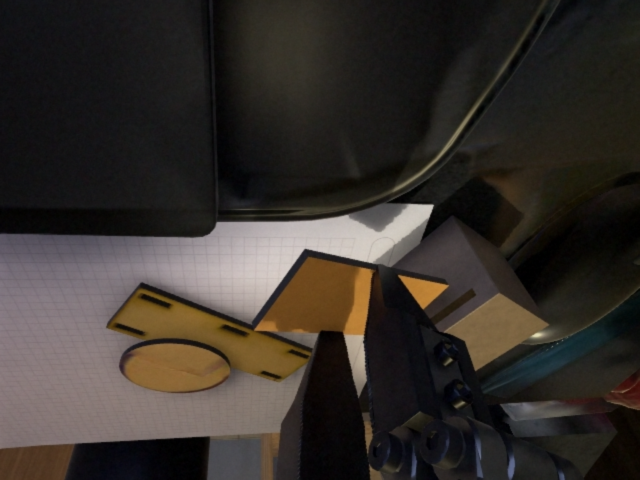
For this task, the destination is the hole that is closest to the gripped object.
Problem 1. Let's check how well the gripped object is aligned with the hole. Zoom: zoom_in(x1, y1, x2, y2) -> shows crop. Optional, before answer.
zoom_in(220, 150, 510, 440)
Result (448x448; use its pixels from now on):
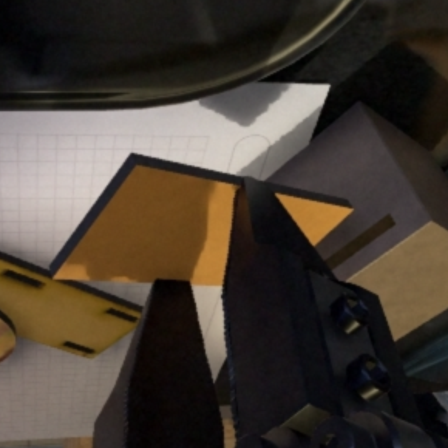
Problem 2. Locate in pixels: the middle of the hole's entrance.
(341, 255)
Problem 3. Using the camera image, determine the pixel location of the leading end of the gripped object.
(308, 245)
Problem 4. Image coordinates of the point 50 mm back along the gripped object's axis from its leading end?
(141, 224)
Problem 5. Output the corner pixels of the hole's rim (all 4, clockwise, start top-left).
(293, 283), (389, 213), (395, 224), (297, 295)
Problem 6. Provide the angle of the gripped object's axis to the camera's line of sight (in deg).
39 deg
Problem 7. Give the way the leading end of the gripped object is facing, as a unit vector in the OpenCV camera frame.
[0.78, 0.18, 0.60]
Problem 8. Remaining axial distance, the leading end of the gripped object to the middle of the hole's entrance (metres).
0.0121 m
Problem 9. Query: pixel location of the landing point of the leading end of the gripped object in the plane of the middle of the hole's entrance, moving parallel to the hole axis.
(339, 261)
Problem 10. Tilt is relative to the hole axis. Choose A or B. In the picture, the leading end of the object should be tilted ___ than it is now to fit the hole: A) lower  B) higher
A
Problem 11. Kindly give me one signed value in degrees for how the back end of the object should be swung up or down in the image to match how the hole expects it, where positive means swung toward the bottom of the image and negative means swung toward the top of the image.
-13°
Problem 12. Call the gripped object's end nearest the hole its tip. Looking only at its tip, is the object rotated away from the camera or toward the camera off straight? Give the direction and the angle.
Away from the camera, 6°
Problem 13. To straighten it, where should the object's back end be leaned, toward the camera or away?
It should be leaned away from the camera.
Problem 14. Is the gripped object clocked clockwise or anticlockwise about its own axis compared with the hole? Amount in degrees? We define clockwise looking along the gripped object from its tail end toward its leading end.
anticlockwise, 2 deg
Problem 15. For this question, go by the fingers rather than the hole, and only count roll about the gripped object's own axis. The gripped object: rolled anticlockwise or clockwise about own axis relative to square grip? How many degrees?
anticlockwise, 1 deg
